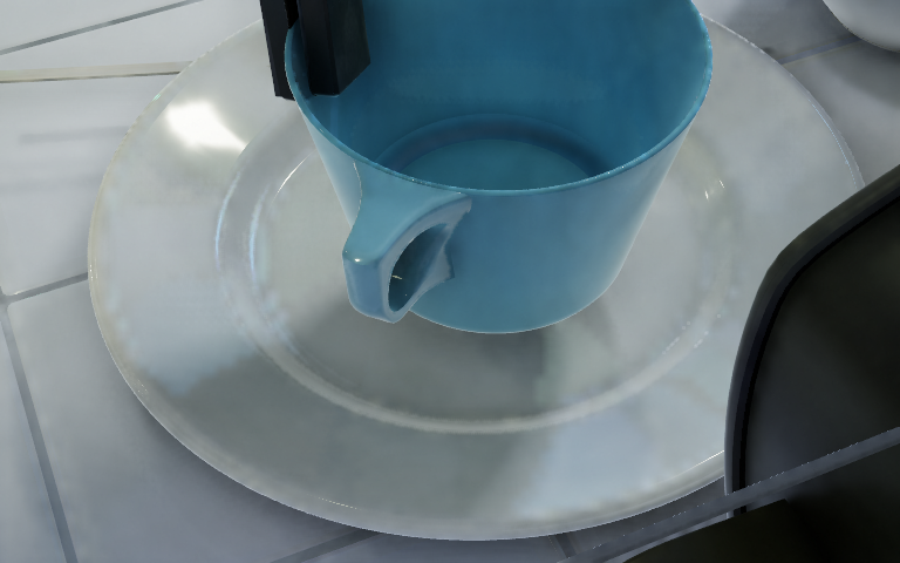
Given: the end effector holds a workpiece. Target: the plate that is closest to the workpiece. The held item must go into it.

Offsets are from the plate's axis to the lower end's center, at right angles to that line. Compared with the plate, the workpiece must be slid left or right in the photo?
Left

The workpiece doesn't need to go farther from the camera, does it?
Yes, it does.
